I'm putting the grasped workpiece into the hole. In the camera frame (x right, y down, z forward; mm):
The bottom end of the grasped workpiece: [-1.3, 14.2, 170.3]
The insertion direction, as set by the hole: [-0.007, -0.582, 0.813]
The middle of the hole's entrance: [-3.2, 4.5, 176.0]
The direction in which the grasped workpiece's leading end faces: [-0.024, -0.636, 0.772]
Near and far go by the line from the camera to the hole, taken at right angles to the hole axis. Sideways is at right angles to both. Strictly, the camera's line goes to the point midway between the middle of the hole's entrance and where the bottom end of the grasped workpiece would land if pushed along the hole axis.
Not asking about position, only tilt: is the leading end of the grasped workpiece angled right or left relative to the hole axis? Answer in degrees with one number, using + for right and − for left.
-1

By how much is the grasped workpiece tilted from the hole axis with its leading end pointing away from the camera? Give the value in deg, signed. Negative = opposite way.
-4

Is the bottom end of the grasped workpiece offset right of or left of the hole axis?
right

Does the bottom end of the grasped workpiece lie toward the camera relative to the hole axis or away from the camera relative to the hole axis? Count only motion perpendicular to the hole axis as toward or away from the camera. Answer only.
away
